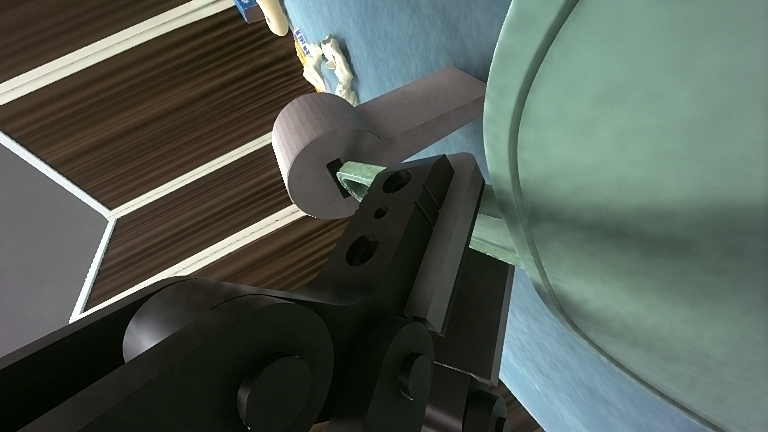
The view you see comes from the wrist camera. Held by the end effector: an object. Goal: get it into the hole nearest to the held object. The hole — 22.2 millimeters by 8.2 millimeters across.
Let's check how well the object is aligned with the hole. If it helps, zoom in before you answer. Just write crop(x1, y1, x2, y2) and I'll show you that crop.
crop(290, 140, 390, 240)
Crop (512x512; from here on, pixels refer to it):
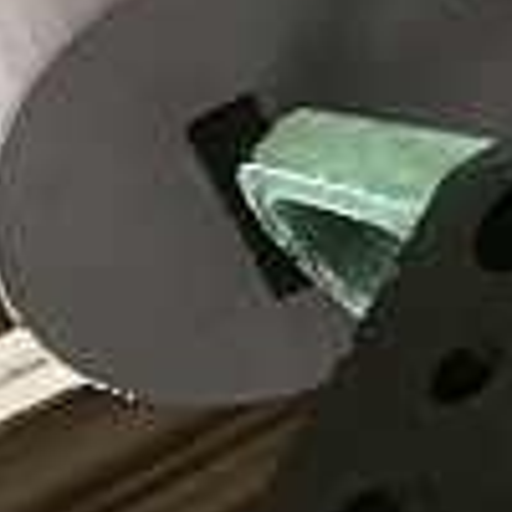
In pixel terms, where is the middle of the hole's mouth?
[273, 200]
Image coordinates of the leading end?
[296, 209]
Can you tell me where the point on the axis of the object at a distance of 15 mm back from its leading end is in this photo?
[392, 238]
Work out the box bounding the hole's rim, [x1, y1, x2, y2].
[179, 81, 355, 304]
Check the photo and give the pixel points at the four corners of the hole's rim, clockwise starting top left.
[179, 127], [269, 81], [355, 262], [276, 304]
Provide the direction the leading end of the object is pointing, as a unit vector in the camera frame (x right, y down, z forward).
[-0.59, -0.24, 0.77]
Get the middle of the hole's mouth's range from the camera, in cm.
12.6 cm
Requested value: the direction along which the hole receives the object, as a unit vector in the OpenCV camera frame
[-0.42, -0.65, 0.64]
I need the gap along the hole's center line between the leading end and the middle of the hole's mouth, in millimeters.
3.7 mm
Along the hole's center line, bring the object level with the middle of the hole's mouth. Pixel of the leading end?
[282, 185]
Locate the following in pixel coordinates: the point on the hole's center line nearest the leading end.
[287, 224]
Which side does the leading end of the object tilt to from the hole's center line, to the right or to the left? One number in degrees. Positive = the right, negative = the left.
-20
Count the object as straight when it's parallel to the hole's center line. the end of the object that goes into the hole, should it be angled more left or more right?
right
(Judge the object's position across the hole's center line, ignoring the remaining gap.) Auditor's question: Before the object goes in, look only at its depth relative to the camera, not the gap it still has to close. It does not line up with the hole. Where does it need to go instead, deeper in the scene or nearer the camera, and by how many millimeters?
Deeper in the scene, 0.9 mm
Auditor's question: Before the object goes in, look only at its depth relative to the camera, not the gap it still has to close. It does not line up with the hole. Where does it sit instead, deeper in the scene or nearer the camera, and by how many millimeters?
Nearer the camera, 0.9 mm
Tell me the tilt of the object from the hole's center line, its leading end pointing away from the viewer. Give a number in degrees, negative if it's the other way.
18
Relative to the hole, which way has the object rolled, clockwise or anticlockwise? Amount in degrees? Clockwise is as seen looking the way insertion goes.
Anticlockwise, 9°
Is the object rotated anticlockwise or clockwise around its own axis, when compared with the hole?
Anticlockwise
